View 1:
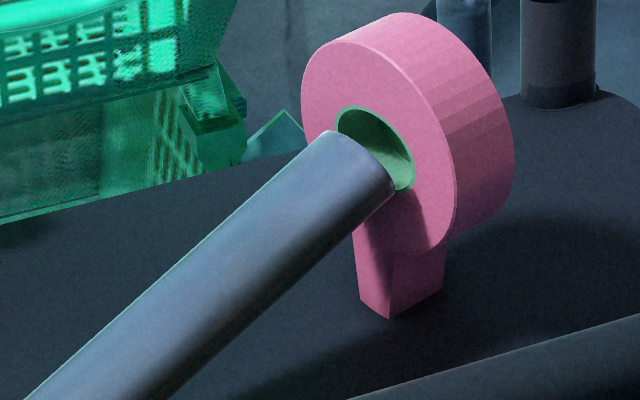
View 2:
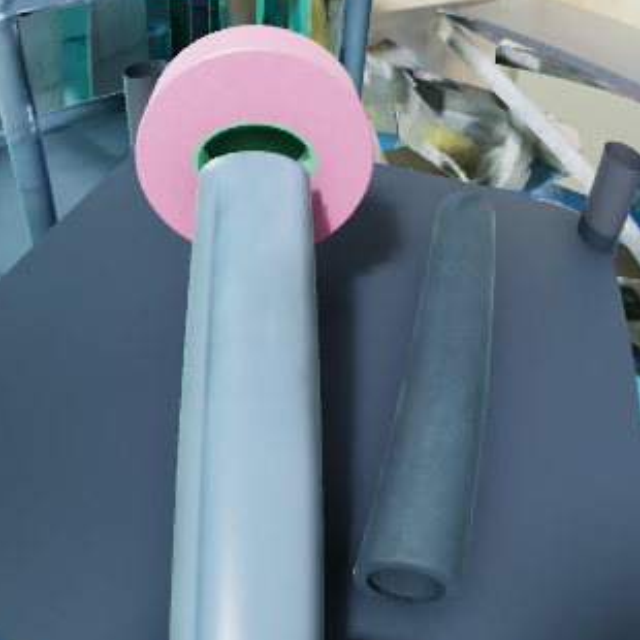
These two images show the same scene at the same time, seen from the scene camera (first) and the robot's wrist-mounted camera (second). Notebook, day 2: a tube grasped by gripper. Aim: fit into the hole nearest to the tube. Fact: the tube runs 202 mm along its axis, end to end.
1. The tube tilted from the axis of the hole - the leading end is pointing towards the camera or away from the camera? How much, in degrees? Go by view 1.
12° towards
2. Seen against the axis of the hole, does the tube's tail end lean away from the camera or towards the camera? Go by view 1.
Away
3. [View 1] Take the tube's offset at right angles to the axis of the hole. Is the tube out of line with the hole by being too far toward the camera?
No
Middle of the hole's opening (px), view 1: (374, 149)
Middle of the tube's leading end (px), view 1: (359, 162)
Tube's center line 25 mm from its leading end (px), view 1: (302, 213)
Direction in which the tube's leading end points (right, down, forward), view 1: [0.71, -0.64, 0.31]
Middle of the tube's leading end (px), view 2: (254, 178)
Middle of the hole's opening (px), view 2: (254, 163)
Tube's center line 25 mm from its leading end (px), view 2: (253, 246)
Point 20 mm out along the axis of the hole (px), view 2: (254, 196)
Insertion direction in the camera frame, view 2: [0.01, -0.67, 0.74]
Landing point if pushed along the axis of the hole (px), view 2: (254, 168)
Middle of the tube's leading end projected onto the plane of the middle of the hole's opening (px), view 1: (374, 154)
